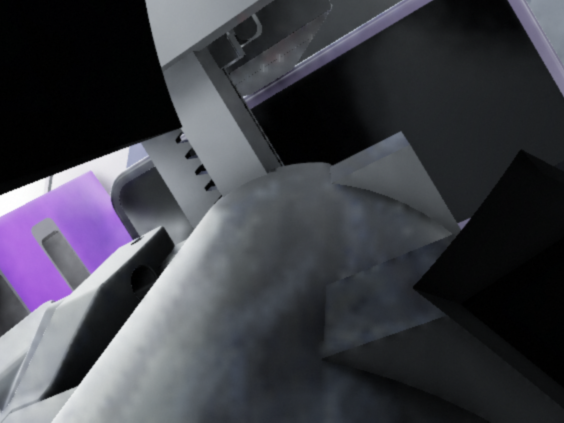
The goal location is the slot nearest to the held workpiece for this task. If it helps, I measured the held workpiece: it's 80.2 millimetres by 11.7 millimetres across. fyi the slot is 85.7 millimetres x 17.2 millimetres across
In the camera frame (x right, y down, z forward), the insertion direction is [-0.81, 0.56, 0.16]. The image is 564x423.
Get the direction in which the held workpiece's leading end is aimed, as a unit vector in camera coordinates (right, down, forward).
[-0.82, 0.49, 0.30]
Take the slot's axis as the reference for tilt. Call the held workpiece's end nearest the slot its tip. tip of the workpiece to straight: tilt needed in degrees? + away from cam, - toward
-7°
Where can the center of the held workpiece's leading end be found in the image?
(152, 262)
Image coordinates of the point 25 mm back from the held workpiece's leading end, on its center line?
(200, 237)
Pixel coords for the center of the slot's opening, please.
(105, 314)
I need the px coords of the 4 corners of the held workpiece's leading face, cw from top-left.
(106, 201), (117, 193), (196, 319), (189, 334)
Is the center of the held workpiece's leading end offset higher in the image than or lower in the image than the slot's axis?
Higher
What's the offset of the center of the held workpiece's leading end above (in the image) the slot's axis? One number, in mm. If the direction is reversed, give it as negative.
+8
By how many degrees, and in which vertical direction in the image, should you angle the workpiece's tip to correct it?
5° down
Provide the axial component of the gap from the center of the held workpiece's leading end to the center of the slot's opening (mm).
31
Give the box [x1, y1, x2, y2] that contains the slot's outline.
[39, 228, 165, 407]
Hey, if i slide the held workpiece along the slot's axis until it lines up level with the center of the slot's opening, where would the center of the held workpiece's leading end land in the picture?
(96, 298)
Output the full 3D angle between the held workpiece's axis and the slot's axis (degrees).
9
